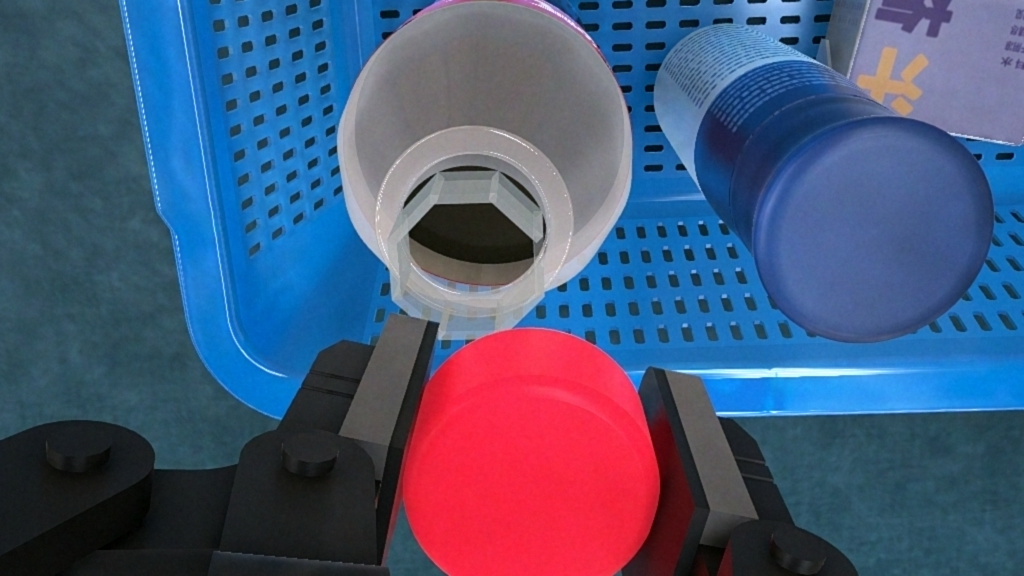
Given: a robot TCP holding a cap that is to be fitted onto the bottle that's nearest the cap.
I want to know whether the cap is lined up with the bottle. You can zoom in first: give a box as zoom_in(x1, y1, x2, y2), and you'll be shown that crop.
zoom_in(180, 66, 690, 576)
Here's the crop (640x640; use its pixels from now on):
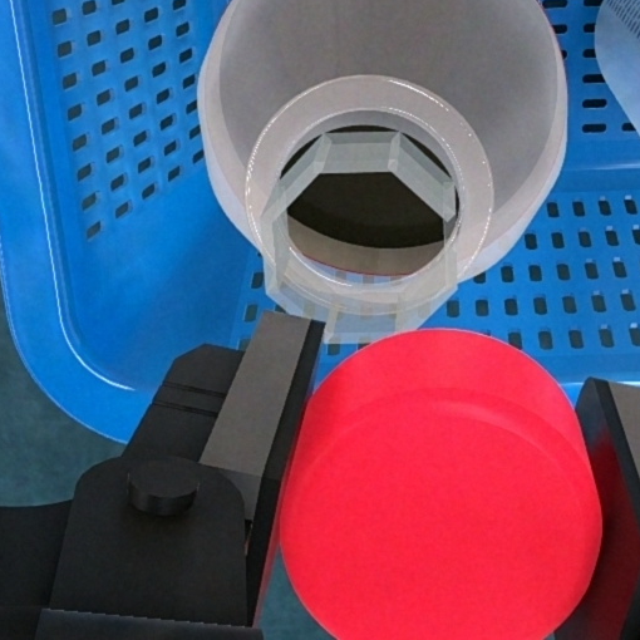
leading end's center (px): [438, 455]
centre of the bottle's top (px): [359, 254]
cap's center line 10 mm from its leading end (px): [439, 506]
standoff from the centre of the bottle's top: 2.23 cm
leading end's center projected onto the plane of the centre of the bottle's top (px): [438, 363]
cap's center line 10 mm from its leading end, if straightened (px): [438, 507]
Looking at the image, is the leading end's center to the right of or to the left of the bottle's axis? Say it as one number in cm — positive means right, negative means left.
1.01
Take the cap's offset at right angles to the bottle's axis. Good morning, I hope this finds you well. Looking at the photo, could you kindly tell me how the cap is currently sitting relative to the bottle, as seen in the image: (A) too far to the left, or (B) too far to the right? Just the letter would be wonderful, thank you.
B
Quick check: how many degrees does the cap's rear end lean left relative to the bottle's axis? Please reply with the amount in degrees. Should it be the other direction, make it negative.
-1
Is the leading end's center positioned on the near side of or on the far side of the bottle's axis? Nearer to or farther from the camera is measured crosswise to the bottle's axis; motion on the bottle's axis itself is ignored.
far side
